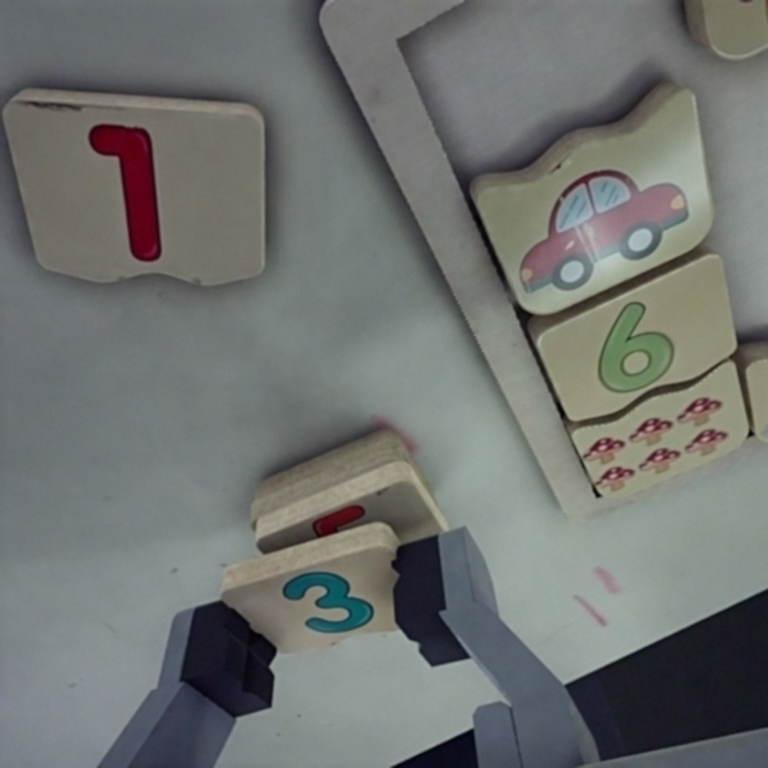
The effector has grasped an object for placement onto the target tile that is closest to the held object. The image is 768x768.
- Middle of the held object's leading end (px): x=331, y=582
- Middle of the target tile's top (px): x=358, y=548
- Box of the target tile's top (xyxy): [258, 484, 450, 599]
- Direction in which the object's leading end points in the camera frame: [-0.04, -0.64, 0.77]
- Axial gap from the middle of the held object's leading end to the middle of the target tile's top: 6.3 mm
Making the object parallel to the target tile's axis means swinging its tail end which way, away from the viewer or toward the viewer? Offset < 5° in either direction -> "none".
none
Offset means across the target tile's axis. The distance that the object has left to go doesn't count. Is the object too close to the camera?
No.
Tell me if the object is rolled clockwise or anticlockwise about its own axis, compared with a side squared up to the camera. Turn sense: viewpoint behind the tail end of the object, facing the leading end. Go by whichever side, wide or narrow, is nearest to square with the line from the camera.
Anticlockwise
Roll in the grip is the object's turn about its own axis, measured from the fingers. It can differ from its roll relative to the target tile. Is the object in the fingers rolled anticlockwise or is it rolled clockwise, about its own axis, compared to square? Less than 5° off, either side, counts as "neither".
neither
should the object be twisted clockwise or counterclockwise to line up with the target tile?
counterclockwise
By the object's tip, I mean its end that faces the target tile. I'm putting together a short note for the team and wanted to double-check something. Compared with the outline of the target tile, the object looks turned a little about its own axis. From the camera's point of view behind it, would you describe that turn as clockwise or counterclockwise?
Clockwise
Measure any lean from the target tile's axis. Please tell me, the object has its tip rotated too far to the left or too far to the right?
Too far to the right.
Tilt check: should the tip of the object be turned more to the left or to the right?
left
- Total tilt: 4.9°
